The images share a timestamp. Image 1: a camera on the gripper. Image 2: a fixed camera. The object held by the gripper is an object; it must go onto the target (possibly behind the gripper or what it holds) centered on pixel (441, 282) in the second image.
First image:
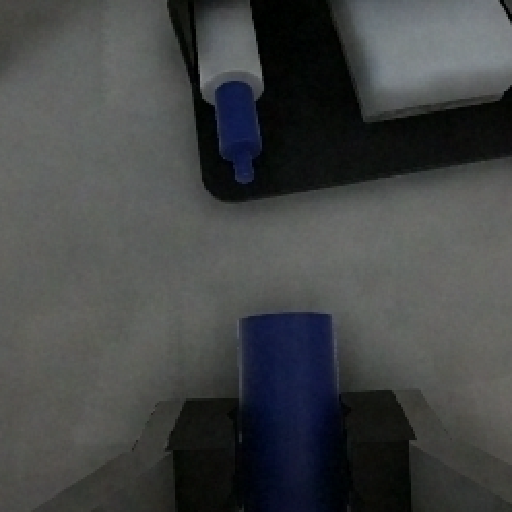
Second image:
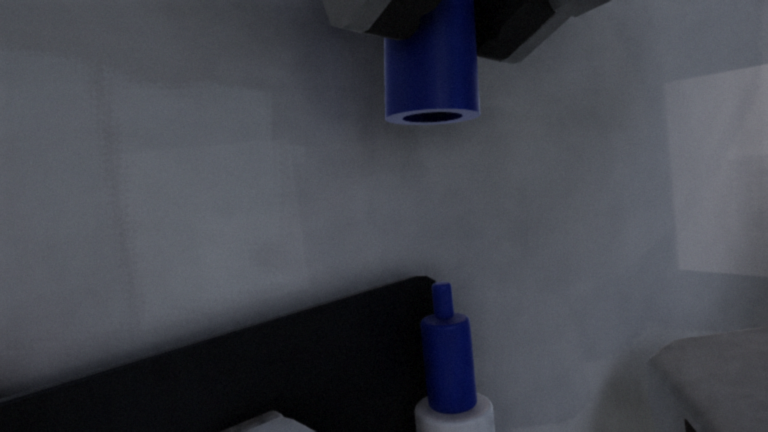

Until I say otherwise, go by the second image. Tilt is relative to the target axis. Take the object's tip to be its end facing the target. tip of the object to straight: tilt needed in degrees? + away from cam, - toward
+6°
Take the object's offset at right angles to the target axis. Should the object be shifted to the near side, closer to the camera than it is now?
No
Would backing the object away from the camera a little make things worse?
No
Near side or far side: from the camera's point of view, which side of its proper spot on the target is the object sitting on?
Near side
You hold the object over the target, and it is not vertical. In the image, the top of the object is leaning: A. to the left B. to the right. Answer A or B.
B
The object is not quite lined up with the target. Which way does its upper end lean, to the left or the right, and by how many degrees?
To the right, 5°
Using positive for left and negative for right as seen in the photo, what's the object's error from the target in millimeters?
-2.3 mm
